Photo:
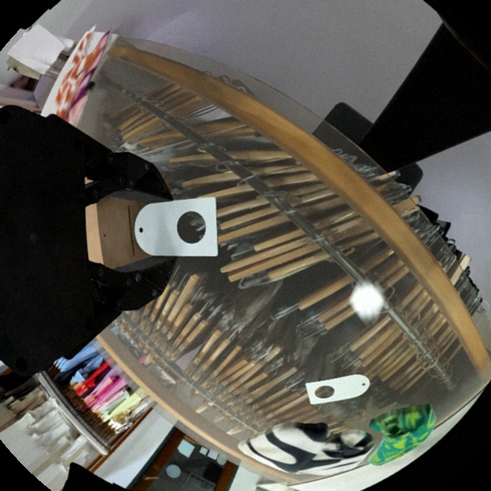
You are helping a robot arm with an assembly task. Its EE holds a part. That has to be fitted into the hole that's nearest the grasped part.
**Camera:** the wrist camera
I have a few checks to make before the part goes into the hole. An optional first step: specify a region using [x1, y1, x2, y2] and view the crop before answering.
[120, 140, 270, 290]
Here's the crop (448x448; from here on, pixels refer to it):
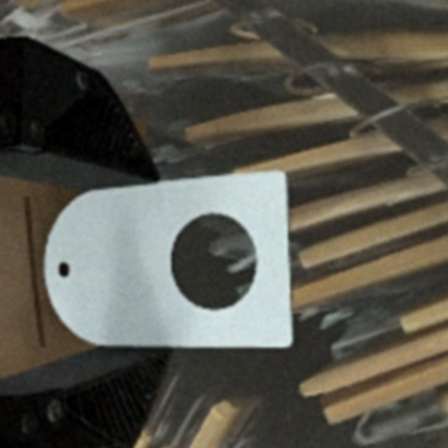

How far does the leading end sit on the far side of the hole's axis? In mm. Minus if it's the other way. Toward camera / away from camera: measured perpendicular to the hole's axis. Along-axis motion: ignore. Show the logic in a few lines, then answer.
Leading end at [45, 270], hole at [33, 271]
Gap along the axis ≈ 1.5 mm
Pushed straight in, it lands at [42, 271]
Its miss has a component of 9.4 px away from the camera
Scale that way ≈ 2.08 px/mm
Offset = 9.4 / 2.08 = 4.5 mm
So: 4.5

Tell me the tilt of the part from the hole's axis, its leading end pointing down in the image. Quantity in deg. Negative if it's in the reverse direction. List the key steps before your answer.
Leading end at [45, 270]
50 mm back along its center line: [170, 263]
If it were straight, that would be at [162, 262]
The difference has a component of 2.2 px down in the image
At about 3.35 px/mm, that's 2.2 / 3.35 = 0.7 mm
Its rear end leans asin(0.7 / 50) = 1° that way, so its leading end points up in the image
So: -1

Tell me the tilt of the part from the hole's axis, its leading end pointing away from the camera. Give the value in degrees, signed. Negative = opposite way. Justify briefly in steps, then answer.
If it were straight, the part would be seen about 44° from end-on
It's seen about 49° from end-on
Its rear end leans 49 - 44 = 5° away from the camera, so its leading end points towards the camera
So: -5

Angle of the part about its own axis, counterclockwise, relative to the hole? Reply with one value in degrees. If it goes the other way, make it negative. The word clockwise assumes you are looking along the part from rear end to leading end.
-4

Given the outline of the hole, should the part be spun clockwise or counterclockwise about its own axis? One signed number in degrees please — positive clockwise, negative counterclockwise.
-4

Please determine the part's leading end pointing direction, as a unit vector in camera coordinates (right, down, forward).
[-0.98, 0.01, 0.20]
